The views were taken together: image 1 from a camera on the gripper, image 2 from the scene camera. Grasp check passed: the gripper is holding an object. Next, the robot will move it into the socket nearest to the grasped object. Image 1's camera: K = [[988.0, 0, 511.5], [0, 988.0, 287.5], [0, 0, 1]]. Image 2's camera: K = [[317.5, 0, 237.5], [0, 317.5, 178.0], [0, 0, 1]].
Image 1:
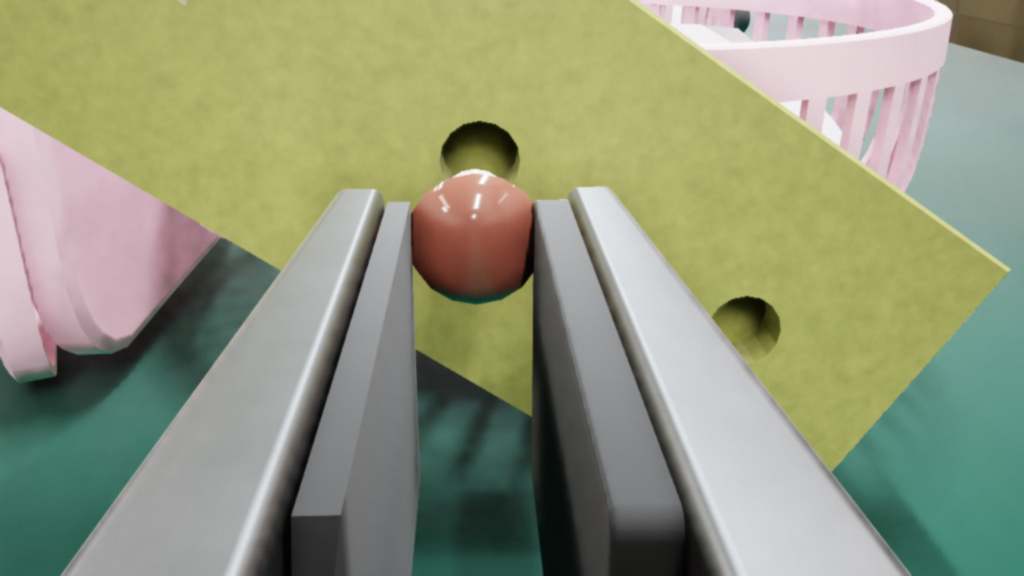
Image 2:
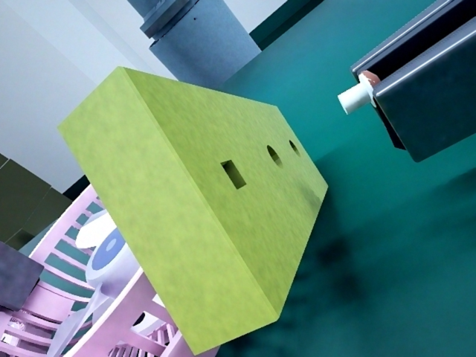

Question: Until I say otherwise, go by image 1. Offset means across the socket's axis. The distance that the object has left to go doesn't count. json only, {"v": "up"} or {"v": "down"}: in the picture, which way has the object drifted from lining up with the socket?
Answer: {"v": "up"}
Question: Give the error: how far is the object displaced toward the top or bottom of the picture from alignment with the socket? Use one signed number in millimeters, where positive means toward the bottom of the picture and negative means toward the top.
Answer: -2.7 mm
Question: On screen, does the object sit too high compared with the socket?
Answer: Yes
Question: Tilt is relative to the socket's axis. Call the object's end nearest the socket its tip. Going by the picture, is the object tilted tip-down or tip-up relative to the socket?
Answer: tip-up
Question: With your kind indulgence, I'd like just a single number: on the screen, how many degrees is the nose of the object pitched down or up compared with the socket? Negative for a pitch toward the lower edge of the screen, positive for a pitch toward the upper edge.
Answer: +6.0°
